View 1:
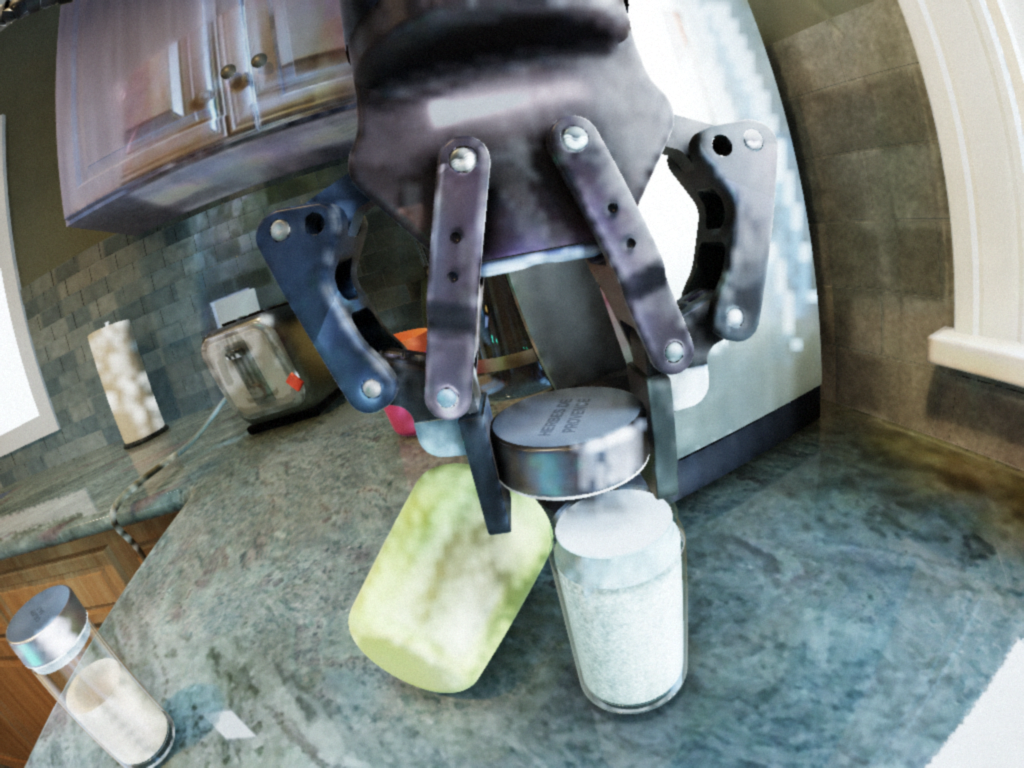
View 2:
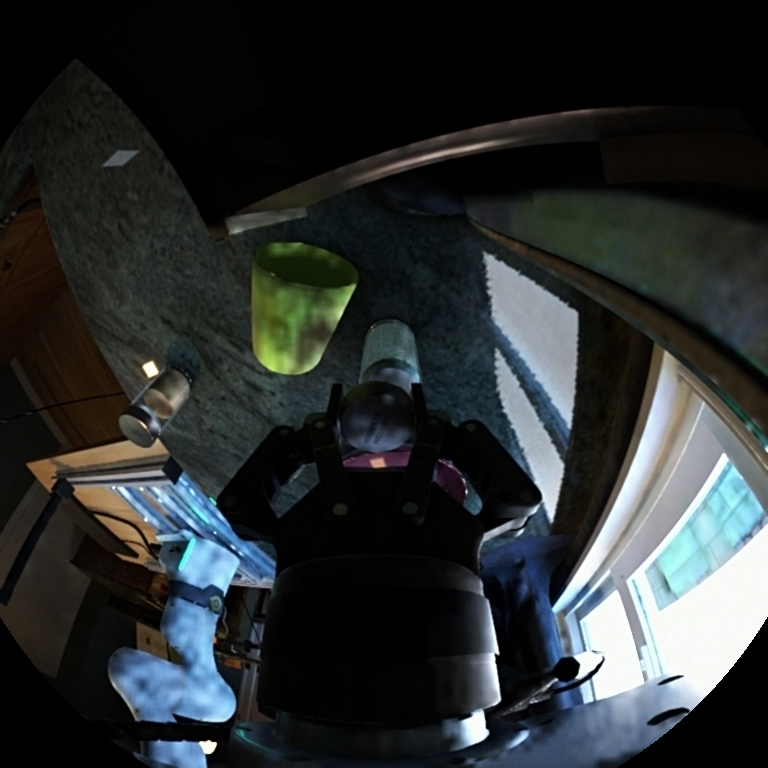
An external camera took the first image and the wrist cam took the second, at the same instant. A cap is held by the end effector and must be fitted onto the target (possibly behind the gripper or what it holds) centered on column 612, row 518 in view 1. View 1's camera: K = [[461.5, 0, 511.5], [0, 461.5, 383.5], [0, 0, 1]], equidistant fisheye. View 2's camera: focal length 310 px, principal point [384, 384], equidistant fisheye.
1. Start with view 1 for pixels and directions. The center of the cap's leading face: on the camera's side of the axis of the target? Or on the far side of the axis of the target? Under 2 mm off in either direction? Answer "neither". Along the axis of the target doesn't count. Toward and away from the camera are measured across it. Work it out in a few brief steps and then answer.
View 1: leading end at [572, 458], target at [612, 518]
View 2: leading end at [376, 410], target at [390, 392]
Let g be the gap along the axis, d the offset away from view 1's camera, and s the offset to the right in view 1
s ≈ -8.6 mm
In view 1 it looks 18.8 mm out along the axis: 0.82 g + 0.58 d + 0.02 s = 18.8
In view 2 it looks 11.2 mm out along the axis: 0.57 g - 0.82 d + 0.07 s = 11.2
Solving: g = 22.3 mm, d = 1.1 mm
Answer: neither
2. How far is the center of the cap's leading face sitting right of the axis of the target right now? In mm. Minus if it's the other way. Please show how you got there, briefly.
Leading end at [572, 458], target at [612, 518]
Gap along the axis ≈ 22.4 mm
Pushed straight on, it lands at [585, 520]
Its miss has a component of 27.9 px left
Scale that way ≈ 3.24 px/mm
Offset = 27.9 / 3.24 = 8.6 mm
Answer: -8.6
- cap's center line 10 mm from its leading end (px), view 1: [568, 427]
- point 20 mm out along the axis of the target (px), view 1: [603, 462]
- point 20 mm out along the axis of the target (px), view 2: [390, 410]
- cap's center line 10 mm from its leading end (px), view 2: [377, 421]
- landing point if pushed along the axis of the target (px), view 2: [377, 390]
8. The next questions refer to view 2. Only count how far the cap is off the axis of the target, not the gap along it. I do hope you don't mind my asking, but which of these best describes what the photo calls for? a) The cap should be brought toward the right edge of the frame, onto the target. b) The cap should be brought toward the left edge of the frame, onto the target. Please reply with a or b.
a
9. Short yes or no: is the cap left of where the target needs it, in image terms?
Yes
